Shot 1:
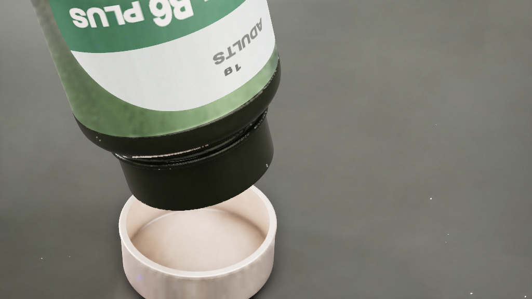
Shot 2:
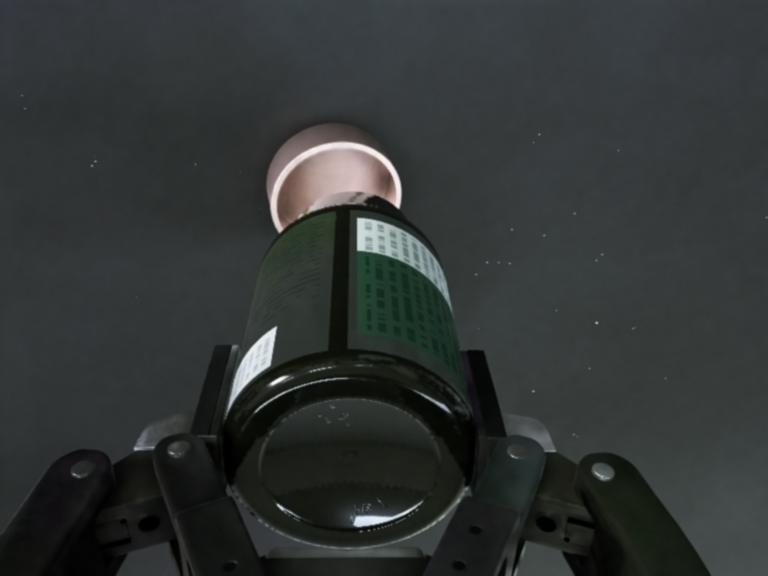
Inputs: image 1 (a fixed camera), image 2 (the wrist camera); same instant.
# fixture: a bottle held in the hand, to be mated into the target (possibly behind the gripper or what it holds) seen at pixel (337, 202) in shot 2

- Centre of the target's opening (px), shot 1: (198, 220)
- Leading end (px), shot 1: (200, 163)
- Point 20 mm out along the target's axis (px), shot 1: (197, 175)
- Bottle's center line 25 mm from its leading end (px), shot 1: (181, 98)
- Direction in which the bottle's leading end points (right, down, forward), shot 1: [0.20, 0.80, 0.56]
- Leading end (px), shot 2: (352, 249)
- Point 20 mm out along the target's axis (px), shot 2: (347, 230)
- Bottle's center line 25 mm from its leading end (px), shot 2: (352, 283)
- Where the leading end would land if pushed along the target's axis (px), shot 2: (338, 210)
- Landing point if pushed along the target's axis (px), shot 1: (201, 227)
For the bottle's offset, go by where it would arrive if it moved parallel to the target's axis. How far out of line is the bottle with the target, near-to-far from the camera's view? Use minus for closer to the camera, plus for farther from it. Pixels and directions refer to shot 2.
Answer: +3.6 mm
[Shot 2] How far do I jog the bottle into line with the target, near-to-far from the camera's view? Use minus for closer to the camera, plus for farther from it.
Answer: -3.6 mm
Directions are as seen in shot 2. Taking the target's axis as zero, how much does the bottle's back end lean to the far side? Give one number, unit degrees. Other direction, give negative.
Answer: -10.3
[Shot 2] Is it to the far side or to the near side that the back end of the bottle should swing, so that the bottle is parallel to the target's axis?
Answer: Far side
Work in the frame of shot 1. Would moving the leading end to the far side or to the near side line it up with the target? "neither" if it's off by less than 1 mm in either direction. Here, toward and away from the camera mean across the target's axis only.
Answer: Far side
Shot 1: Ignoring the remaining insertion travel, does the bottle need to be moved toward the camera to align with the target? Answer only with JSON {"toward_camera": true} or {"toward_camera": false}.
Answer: {"toward_camera": false}
